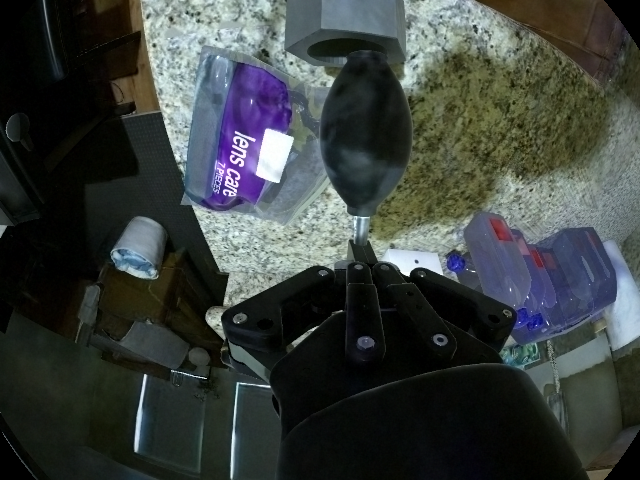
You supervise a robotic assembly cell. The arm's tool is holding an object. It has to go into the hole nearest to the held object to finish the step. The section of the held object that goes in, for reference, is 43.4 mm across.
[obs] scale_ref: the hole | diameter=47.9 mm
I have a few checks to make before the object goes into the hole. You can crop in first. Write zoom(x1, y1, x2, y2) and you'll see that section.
zoom(230, 30, 510, 310)
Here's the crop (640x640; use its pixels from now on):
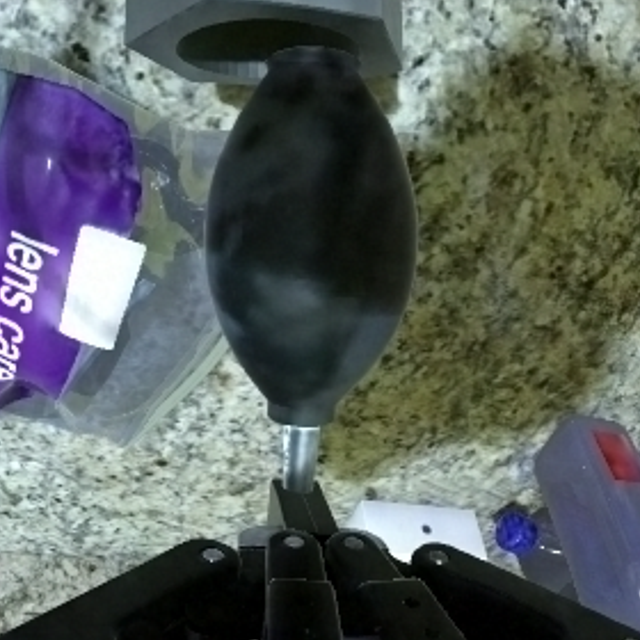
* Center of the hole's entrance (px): (269, 53)
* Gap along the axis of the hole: 2.8 mm
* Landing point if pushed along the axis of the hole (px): (313, 51)
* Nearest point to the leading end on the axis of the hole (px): (269, 62)
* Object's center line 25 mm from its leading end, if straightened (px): (312, 150)

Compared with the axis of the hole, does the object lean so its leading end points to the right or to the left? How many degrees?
1° left
